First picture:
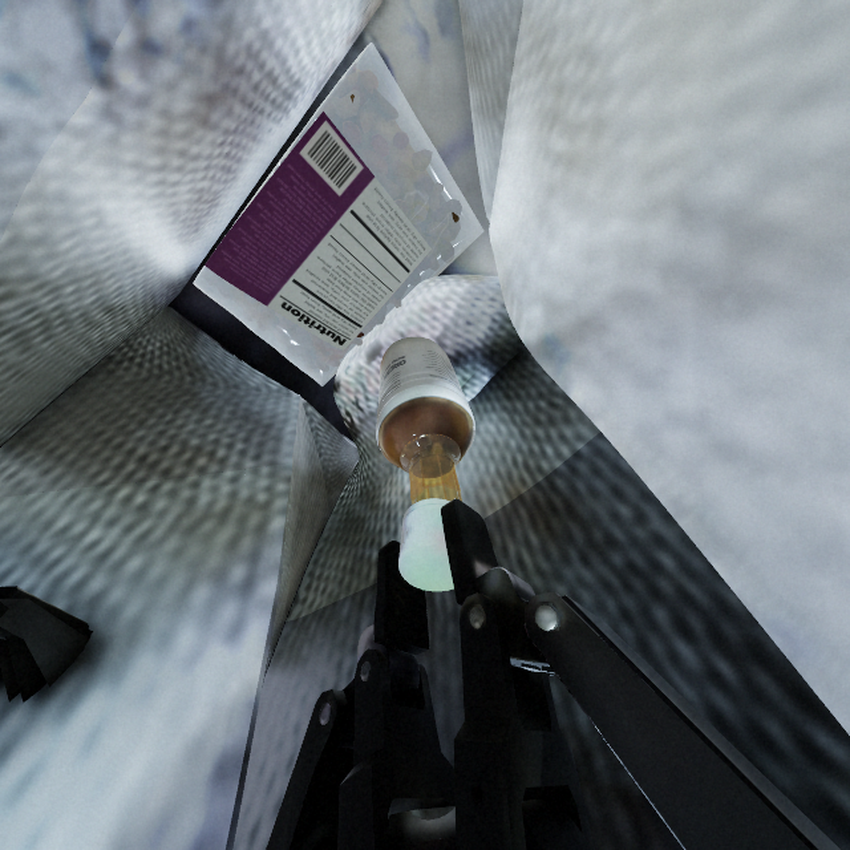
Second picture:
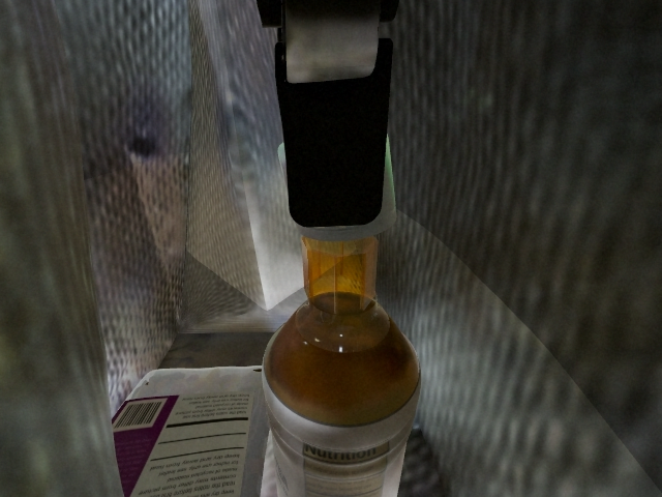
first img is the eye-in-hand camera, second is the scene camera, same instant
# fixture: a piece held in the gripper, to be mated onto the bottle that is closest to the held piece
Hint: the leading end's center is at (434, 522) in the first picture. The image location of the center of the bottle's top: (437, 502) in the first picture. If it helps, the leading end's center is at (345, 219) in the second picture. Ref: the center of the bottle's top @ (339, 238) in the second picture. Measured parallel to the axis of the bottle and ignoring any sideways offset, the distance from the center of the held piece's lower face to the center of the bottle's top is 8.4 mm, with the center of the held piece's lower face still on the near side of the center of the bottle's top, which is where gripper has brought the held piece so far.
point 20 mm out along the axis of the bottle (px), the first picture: (442, 539)
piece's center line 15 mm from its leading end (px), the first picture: (435, 550)
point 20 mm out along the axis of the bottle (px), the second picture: (339, 179)
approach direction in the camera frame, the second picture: [0.01, 0.89, 0.46]
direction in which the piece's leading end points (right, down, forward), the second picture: [0.14, 0.88, 0.46]
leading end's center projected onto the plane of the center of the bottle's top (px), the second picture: (345, 244)
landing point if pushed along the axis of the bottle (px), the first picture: (432, 507)

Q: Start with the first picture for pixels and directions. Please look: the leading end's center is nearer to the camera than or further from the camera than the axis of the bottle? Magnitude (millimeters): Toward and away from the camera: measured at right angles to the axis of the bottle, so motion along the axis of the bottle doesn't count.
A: further, 3.8 mm

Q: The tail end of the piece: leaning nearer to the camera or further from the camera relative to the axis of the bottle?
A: nearer

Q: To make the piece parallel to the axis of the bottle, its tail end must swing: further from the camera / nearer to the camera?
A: further

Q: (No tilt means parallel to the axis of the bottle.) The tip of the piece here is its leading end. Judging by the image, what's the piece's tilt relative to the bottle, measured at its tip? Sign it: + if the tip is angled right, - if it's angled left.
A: 4.4°

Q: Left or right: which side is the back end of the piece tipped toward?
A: Left

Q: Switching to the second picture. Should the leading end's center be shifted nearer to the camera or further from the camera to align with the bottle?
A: further

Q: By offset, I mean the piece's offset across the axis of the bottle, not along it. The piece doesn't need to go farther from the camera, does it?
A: Yes, it does.
